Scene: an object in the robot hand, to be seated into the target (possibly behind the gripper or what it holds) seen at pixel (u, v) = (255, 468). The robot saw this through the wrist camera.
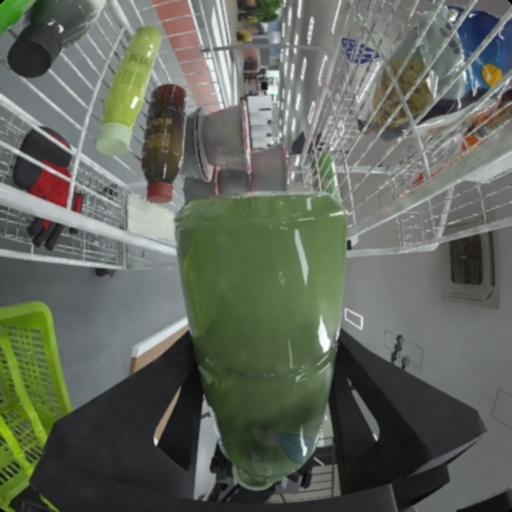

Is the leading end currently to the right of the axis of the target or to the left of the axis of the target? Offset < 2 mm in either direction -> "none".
Right
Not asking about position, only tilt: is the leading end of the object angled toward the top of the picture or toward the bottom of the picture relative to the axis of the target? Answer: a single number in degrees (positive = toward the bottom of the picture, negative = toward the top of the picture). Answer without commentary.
14
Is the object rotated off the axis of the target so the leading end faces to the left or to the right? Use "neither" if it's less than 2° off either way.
neither
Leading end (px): (269, 466)
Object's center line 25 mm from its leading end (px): (269, 450)
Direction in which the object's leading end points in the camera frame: [0.05, 0.96, 0.28]
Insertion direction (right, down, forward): [0.06, 0.86, 0.51]
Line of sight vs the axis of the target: 11°
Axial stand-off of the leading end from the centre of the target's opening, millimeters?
Hard to tell from nearly end-on: roughly 0 to 19 mm. A side view would settle it.
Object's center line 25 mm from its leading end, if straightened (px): (268, 459)
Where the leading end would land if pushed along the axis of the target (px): (269, 468)
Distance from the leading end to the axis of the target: 9.1 mm
